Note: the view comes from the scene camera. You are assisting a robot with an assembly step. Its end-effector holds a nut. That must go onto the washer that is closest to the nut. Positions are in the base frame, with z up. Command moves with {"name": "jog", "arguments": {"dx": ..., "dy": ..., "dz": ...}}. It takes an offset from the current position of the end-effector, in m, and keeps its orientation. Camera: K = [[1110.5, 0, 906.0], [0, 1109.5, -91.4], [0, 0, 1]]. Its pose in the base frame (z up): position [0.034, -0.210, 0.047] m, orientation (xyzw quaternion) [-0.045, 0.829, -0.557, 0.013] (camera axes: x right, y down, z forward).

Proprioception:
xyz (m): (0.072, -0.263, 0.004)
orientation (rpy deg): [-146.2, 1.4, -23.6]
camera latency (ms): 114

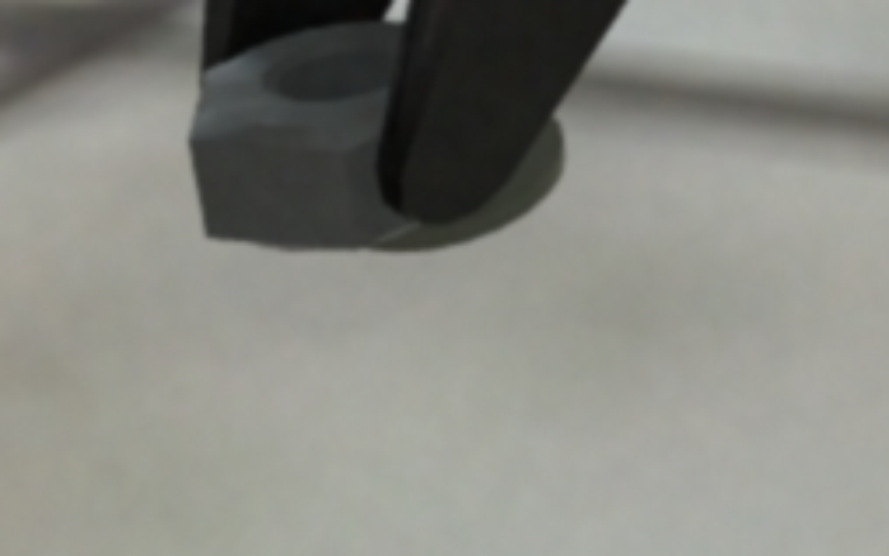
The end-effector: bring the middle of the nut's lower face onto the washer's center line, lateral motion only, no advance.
{"name": "jog", "arguments": {"dx": -0.002, "dy": -0.006, "dz": 0.000}}
